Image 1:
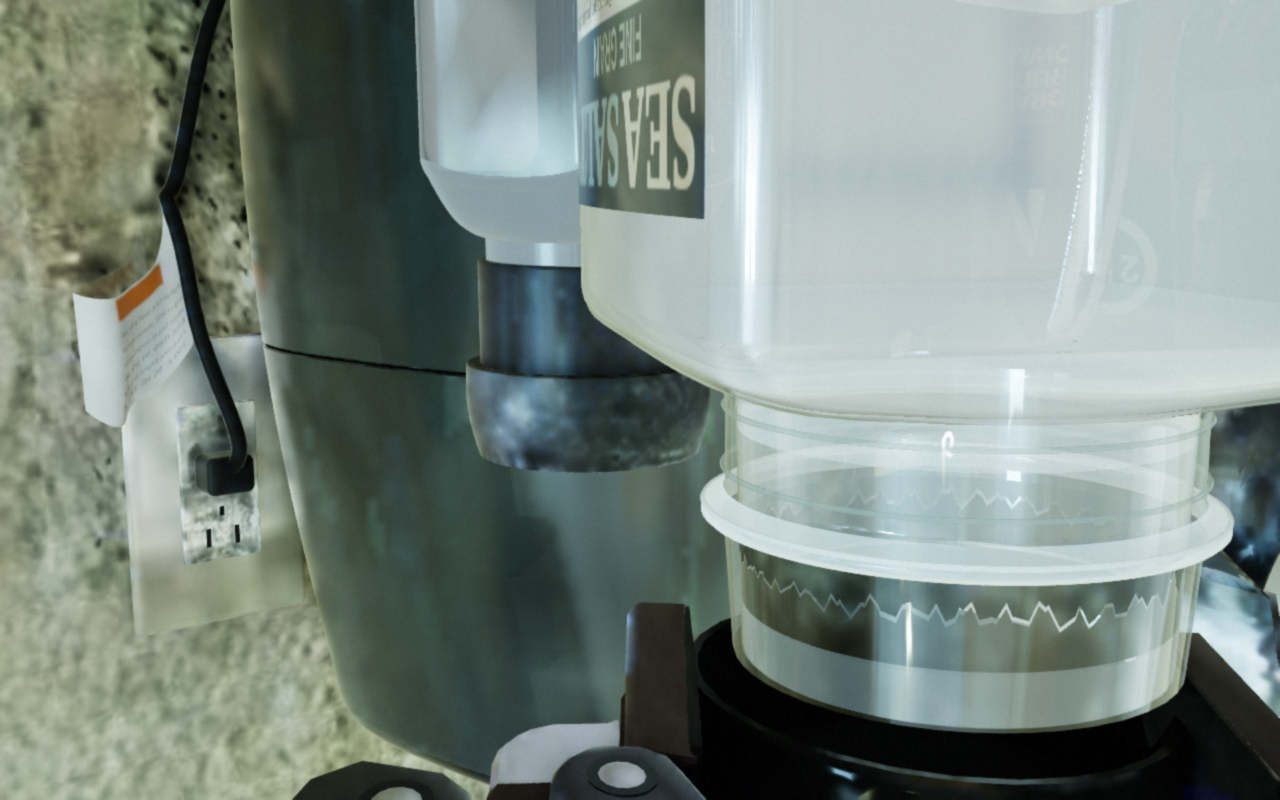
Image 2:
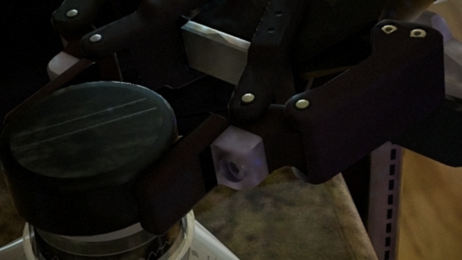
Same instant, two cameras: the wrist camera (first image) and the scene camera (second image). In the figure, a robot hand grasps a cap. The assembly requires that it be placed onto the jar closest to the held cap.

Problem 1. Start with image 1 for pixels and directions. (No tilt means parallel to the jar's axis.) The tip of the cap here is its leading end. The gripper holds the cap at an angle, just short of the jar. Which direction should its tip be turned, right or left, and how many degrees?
Left, 4 degrees

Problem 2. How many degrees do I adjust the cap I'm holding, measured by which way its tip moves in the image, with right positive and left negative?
-4°

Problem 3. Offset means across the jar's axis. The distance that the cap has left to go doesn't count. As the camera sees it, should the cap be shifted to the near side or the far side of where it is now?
the far side

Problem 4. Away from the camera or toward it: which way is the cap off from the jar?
toward

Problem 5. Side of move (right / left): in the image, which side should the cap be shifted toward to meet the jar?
Right
